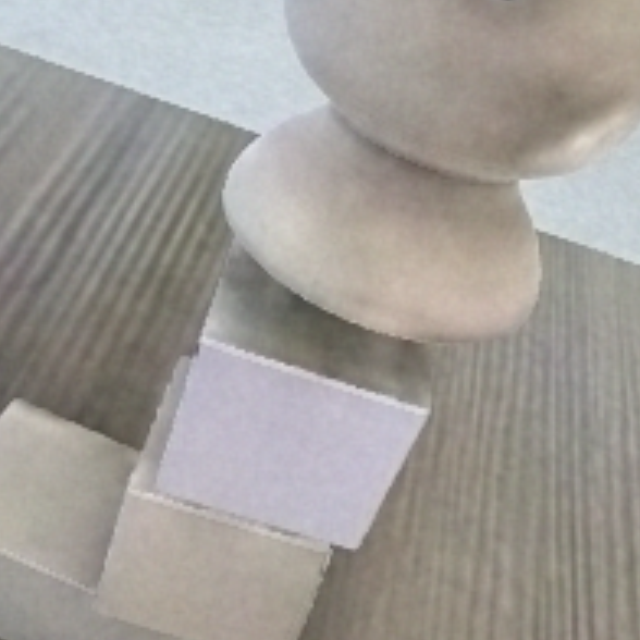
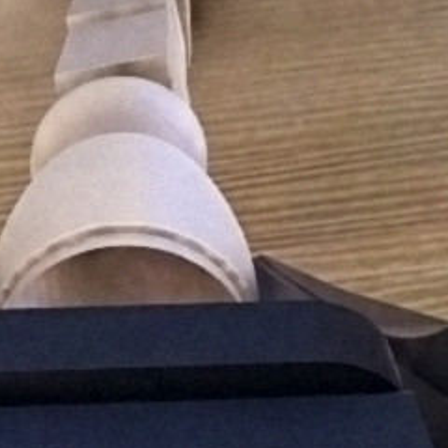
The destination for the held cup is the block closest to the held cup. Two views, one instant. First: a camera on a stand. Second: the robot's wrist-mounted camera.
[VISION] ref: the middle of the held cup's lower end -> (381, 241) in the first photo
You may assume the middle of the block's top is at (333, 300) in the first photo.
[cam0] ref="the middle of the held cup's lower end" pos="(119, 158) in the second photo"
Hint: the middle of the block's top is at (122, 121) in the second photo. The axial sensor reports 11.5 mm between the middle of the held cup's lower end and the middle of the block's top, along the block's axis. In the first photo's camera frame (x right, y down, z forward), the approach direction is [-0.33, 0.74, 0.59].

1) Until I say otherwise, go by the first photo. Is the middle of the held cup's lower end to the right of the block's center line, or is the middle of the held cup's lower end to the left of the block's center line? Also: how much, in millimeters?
right, 3 mm
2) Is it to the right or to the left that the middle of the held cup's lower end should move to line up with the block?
left
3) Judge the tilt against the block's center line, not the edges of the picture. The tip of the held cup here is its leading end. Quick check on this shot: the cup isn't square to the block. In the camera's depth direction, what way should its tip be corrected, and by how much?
Away from the camera, 4.8°
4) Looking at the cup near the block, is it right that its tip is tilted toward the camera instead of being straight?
Yes
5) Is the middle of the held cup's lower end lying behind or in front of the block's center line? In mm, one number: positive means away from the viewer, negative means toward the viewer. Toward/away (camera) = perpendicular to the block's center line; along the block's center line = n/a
0
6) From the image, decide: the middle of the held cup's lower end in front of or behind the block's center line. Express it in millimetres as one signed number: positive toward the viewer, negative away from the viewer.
0
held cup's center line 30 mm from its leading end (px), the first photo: (472, 20)
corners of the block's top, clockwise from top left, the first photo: (244, 204), (443, 272), (434, 410), (200, 335)
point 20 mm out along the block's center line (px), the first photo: (384, 177)
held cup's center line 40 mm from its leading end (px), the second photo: (122, 280)
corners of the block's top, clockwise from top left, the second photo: (50, 77), (166, 54), (192, 165), (79, 186)
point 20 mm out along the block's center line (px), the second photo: (116, 169)
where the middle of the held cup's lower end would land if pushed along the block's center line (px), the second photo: (122, 131)
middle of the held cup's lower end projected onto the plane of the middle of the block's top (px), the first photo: (351, 309)
